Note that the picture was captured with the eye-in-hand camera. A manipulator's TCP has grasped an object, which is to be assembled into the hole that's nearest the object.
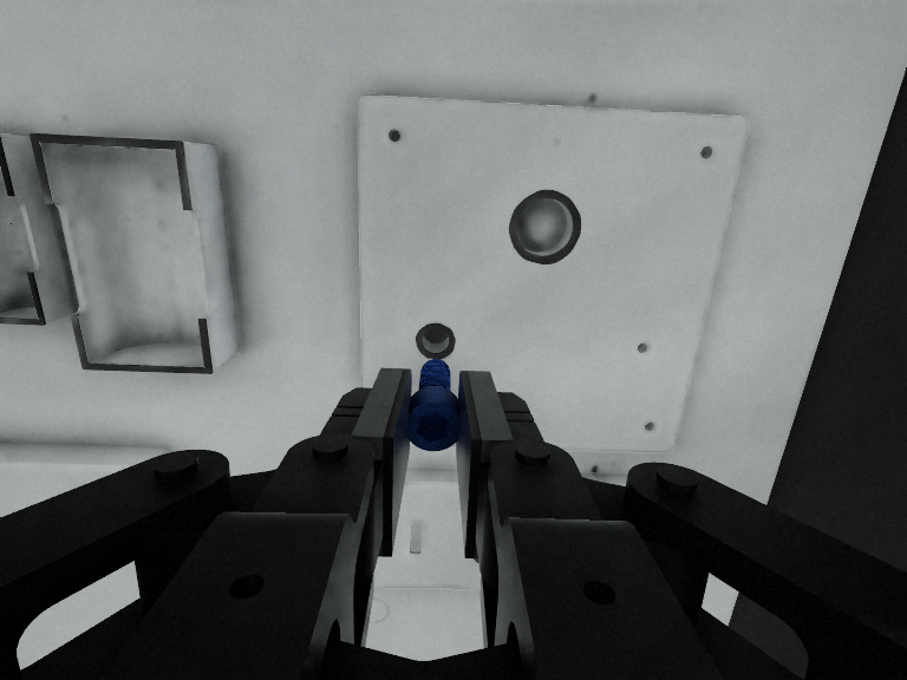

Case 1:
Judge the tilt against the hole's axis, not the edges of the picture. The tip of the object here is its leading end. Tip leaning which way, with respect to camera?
Toward the camera.
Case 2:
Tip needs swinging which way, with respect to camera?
Away from the camera.
